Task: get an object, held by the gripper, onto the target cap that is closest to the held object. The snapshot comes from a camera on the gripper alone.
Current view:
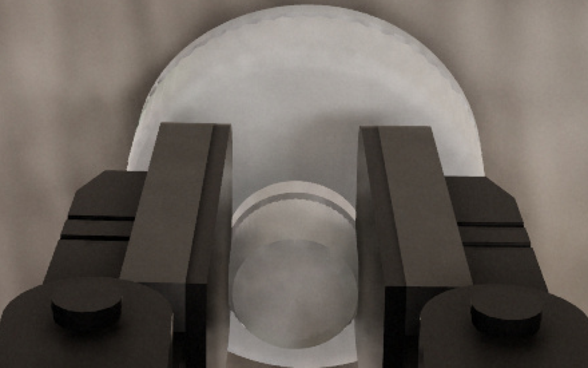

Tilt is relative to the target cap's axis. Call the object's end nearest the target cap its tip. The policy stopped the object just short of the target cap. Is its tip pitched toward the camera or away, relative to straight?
Its tip is pitched away from the camera.

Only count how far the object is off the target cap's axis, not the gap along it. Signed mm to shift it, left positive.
-1 mm
